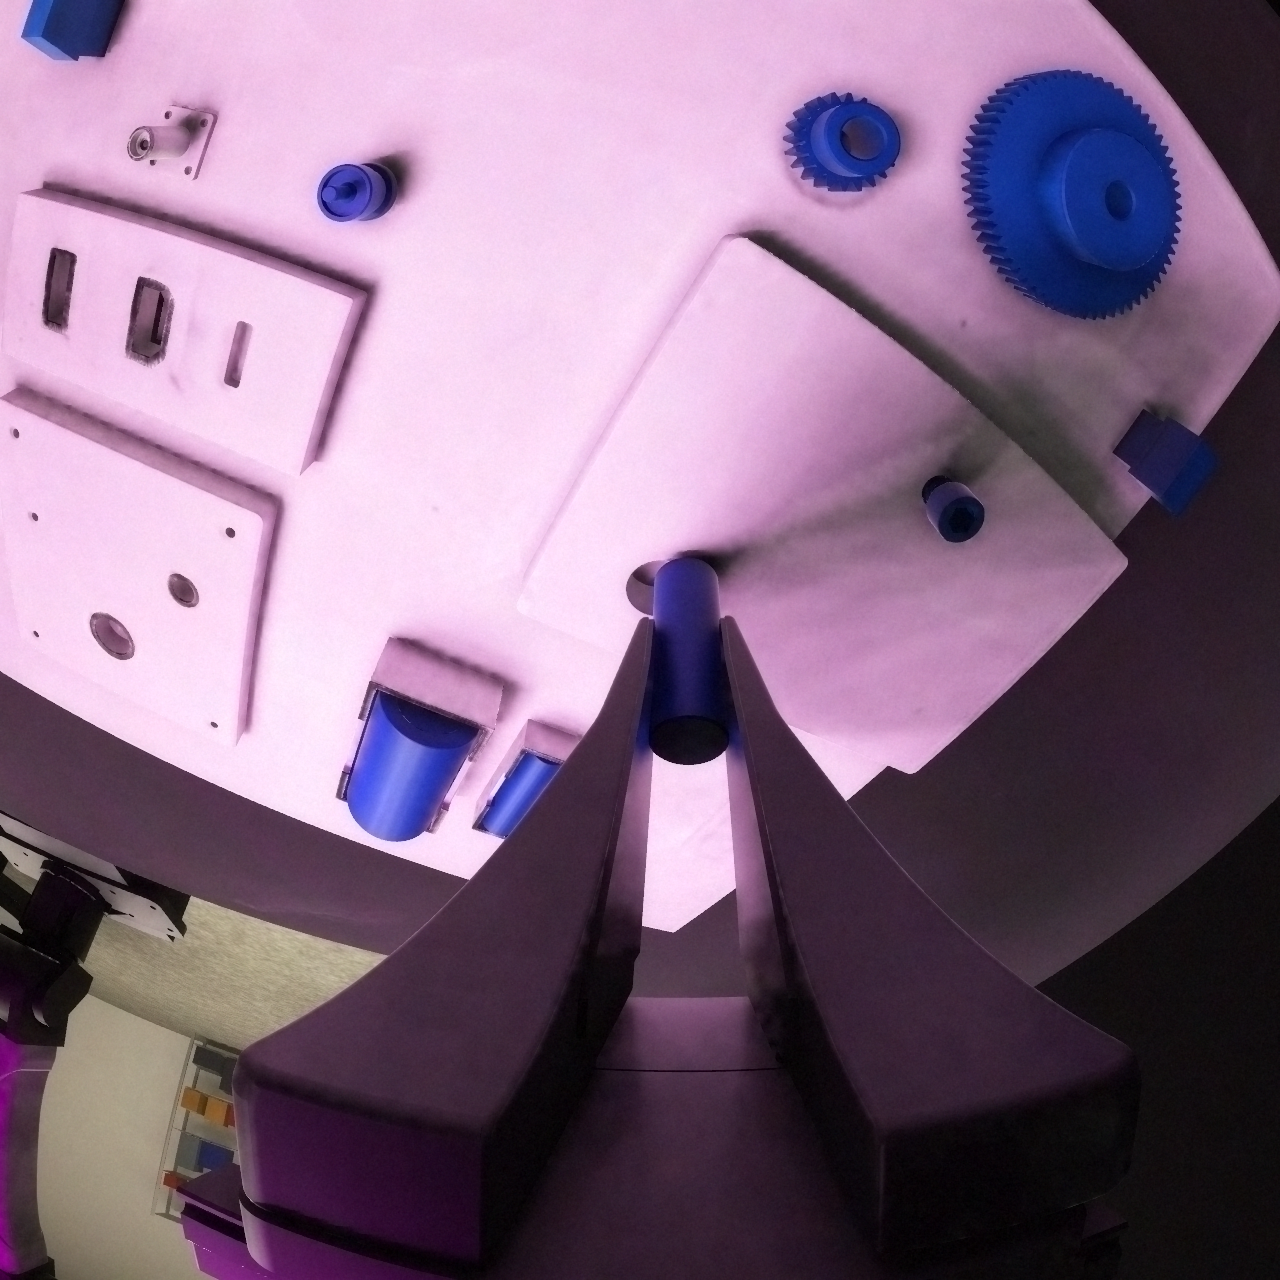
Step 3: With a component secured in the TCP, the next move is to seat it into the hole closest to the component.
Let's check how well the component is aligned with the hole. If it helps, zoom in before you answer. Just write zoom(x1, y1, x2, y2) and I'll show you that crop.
zoom(500, 430, 850, 780)
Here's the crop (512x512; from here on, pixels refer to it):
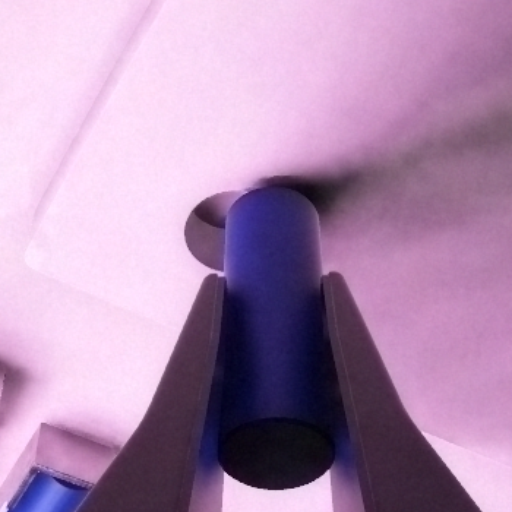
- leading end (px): [272, 222]
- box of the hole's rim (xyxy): [185, 191, 283, 272]
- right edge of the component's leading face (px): [318, 219]
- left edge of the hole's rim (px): [184, 237]
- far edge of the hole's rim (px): [238, 272]
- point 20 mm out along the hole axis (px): [238, 306]
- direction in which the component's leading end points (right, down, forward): [0.04, -0.69, 0.72]
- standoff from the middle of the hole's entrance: 3 mm
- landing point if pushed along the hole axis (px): [271, 213]
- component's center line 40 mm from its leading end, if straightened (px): [292, 388]
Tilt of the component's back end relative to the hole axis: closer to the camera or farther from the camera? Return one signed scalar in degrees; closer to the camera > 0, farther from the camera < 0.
-4
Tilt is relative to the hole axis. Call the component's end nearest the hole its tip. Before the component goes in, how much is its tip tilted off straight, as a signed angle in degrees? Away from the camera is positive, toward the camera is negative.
-4°
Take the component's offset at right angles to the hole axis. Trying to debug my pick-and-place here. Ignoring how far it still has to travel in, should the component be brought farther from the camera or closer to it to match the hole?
Farther
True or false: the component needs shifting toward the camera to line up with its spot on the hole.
False
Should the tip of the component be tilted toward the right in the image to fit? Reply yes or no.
no
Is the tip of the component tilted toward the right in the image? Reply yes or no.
yes
